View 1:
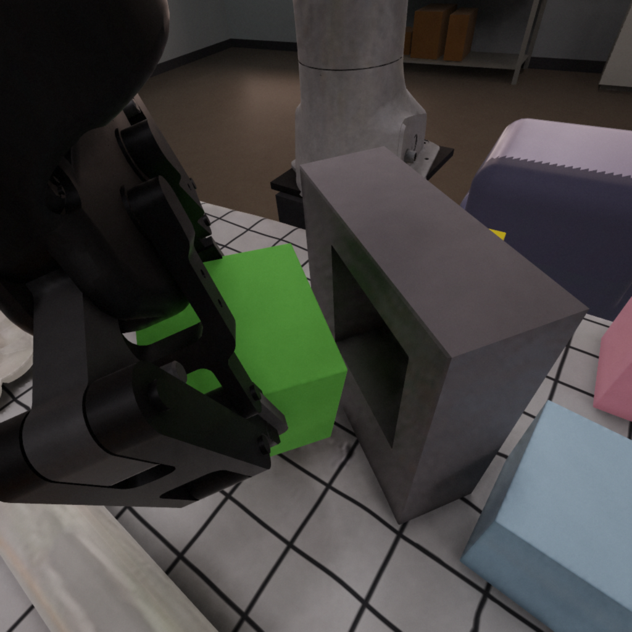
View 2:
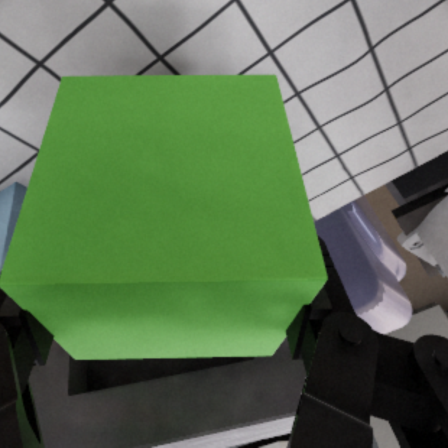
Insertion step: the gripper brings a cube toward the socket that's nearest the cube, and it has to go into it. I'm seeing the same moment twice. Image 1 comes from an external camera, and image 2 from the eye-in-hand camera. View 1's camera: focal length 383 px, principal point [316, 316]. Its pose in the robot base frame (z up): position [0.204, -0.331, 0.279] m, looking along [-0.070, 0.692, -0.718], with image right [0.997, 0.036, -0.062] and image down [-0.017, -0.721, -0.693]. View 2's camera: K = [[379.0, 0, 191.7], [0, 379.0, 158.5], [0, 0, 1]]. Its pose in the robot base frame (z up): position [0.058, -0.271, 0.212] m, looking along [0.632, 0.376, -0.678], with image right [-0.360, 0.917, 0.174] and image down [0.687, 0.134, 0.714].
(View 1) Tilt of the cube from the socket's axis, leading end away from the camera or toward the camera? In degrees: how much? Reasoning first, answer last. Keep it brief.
If it were straight, the cube would be seen about 80° from end-on
It's seen about 77° from end-on
Its rear end leans 80 - 77 = 3° toward the camera, so its leading end points away from the camera
Final answer: away, 3°
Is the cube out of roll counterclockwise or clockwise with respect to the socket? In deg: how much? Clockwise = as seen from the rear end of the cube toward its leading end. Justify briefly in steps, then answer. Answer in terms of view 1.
Across its leading end, its midline runs from [290, 291] to [338, 409]
Matched to the socket, that would run from [290, 298] to [339, 403]
So it's rolled about 9° clockwise
Final answer: clockwise, 9°
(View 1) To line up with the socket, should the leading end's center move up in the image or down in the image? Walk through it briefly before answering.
Leading end at [312, 343], socket at [361, 347]
Gap along the axis ≈ 21.7 mm
Pushed straight in, it lands at [353, 330]
Its miss has a component of 18.8 px up in the image
Scale that way ≈ 2.06 px/mm
Offset = 18.8 / 2.06 = 9.1 mm
Final answer: down
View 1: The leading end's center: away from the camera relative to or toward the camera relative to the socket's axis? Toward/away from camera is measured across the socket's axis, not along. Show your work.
View 1: leading end at [312, 343], socket at [361, 347]
View 2: leading end at [175, 265], socket at [154, 288]
Let g be the gap along the axis, d the offset away from view 1's camera, and s the offset downward in view 1
s ≈ -9.2 mm
In view 1 it looks 22.2 mm out along the axis: 0.96 g + 0.28 d + 0.01 s = 22.2
In view 2 it looks 10.1 mm across the axis (right is positive): 0.67 d - 0.74 s = 10.1
Solving: g = 21.8 mm, d = 4.9 mm
Final answer: away
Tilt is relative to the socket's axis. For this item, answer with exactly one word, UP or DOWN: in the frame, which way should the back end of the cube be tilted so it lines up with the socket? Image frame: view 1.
DOWN
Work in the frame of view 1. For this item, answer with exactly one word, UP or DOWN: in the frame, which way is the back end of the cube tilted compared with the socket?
UP
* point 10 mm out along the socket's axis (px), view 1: [342, 354]
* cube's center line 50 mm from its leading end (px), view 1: [207, 371]
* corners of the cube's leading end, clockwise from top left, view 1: [291, 242], [348, 369], [331, 437], [290, 328]
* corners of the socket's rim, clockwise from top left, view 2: [74, 233], [216, 211], [255, 359], [67, 396]
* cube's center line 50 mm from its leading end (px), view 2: [170, 197]
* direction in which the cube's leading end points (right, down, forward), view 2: [-0.01, 0.63, 0.77]
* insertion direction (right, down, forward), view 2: [0.01, 0.69, 0.73]
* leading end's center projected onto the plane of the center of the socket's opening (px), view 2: [177, 288]
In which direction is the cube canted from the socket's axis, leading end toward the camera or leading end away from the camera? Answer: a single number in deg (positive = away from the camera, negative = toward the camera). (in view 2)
4
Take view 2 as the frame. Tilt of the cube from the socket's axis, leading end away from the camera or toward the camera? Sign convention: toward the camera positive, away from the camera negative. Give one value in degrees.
-4
